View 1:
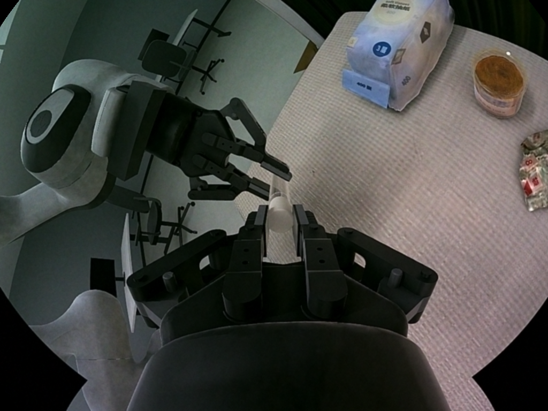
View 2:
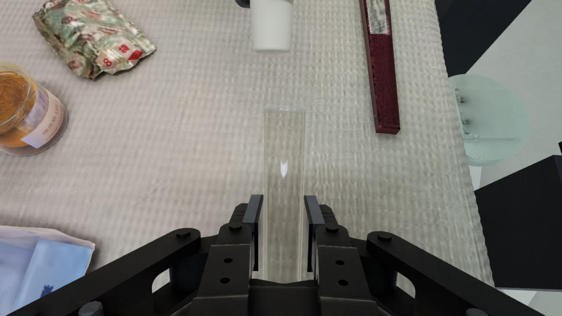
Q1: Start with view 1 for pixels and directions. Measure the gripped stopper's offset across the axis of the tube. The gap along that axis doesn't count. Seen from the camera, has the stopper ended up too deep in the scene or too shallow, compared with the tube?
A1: Too shallow
